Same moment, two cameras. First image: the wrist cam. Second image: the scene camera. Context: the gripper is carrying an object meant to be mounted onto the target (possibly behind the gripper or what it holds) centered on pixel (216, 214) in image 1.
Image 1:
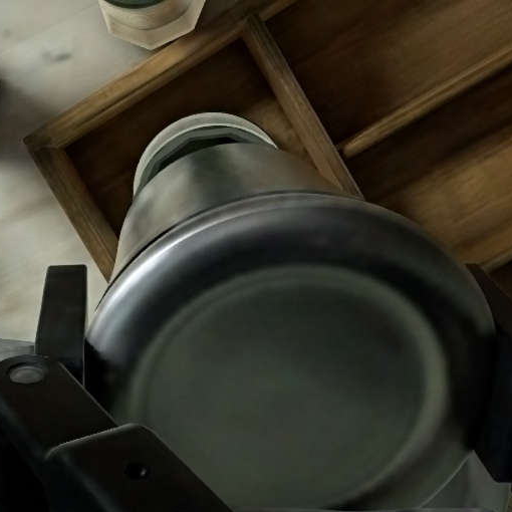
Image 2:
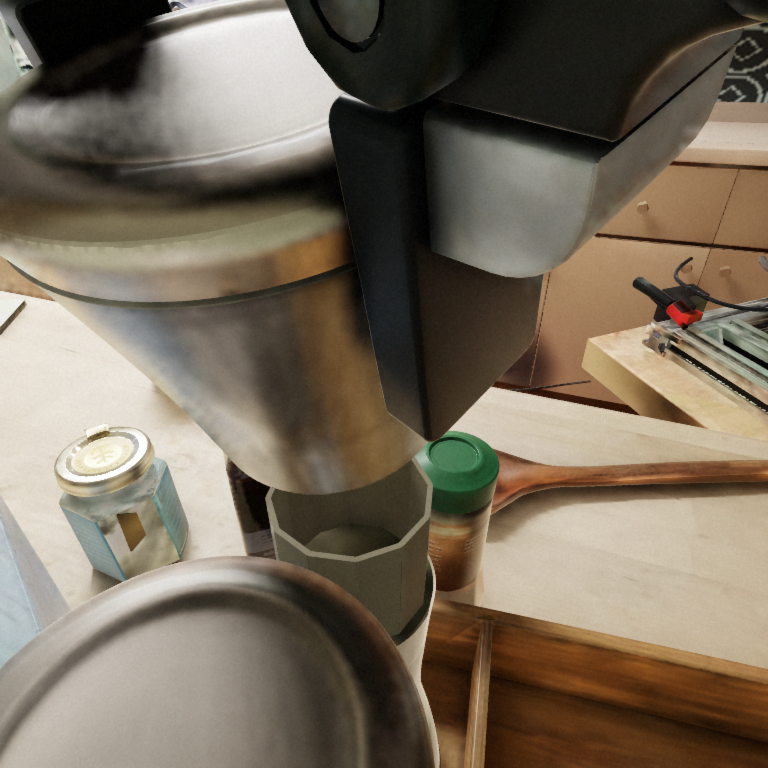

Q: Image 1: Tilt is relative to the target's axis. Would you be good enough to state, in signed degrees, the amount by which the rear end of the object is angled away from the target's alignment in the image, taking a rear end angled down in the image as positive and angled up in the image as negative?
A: +16°
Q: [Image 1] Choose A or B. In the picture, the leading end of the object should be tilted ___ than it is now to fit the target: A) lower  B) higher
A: A
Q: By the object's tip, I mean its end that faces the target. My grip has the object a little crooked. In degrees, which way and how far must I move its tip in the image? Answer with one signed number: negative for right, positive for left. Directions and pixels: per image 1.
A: -7°
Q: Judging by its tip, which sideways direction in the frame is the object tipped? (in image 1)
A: Left
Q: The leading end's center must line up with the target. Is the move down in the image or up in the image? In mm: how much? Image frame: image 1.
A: Up, 6.2 mm
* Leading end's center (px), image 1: [231, 253]
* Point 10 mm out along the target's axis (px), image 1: [217, 216]
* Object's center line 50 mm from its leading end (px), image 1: [274, 368]
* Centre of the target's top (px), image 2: [350, 491]
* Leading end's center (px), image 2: [330, 390]
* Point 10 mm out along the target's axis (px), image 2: [348, 462]
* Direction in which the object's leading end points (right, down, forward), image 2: [0.12, 0.63, 0.77]
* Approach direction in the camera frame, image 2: [0.00, 0.83, 0.56]
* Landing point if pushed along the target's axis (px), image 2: [339, 510]
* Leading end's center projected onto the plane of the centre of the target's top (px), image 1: [227, 238]
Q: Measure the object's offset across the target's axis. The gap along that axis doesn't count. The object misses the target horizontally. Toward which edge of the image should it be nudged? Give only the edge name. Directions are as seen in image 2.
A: right
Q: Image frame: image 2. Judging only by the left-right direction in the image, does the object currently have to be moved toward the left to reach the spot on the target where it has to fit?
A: No
